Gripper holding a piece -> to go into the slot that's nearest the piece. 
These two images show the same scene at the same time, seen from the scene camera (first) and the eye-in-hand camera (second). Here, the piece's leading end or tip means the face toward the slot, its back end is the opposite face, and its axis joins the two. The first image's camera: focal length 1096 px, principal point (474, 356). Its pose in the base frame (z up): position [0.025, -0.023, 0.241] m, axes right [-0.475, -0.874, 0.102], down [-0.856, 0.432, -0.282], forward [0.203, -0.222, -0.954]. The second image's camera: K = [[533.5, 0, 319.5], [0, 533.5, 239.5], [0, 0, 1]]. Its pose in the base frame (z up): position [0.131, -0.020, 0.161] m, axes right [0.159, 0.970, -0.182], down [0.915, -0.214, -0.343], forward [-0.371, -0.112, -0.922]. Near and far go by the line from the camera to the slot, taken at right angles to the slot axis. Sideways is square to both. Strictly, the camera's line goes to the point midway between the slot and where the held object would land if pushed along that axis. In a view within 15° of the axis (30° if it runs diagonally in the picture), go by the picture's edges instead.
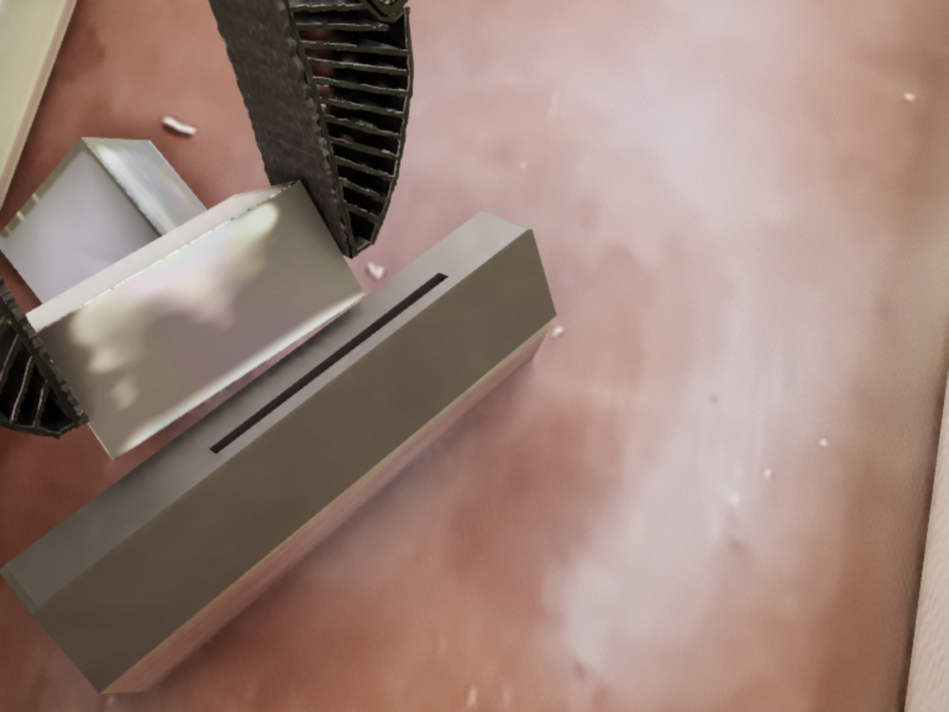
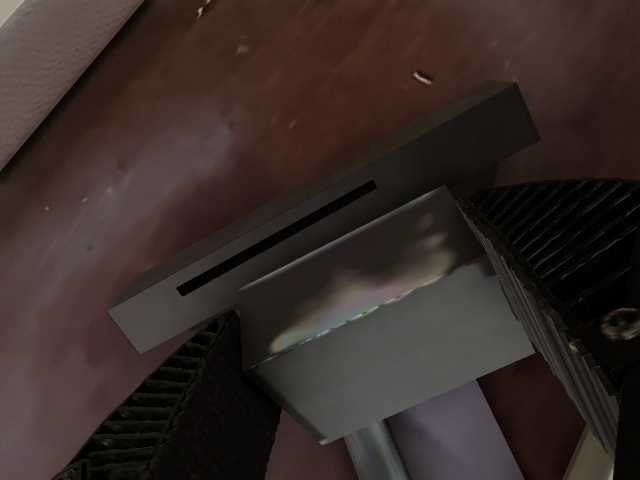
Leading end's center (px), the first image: (245, 373)
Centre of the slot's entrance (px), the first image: (334, 357)
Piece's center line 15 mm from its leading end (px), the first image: (205, 304)
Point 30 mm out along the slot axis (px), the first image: (274, 229)
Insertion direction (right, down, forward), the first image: [0.26, 0.74, 0.62]
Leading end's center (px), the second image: (338, 241)
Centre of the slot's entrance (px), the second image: (274, 240)
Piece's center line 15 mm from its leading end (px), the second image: (349, 282)
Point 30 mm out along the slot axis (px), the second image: (262, 286)
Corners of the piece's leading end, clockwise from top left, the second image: (238, 288), (444, 183), (447, 189), (242, 293)
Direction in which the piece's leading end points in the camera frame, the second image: [-0.13, -0.61, 0.78]
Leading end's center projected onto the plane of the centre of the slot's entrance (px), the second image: (337, 235)
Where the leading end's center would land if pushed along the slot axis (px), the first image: (255, 390)

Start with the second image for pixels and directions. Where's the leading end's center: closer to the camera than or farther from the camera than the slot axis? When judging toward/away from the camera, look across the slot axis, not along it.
Closer

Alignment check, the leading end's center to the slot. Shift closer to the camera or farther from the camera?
Farther

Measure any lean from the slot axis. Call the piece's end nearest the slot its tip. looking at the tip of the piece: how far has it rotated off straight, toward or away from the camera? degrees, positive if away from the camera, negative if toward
-19°

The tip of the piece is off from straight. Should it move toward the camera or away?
away

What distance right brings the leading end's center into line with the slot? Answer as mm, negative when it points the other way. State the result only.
-16.0

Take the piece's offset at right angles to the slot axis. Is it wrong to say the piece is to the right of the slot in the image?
No

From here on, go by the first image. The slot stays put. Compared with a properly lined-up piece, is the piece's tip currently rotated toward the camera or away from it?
The tip is rotated 21° toward the camera.
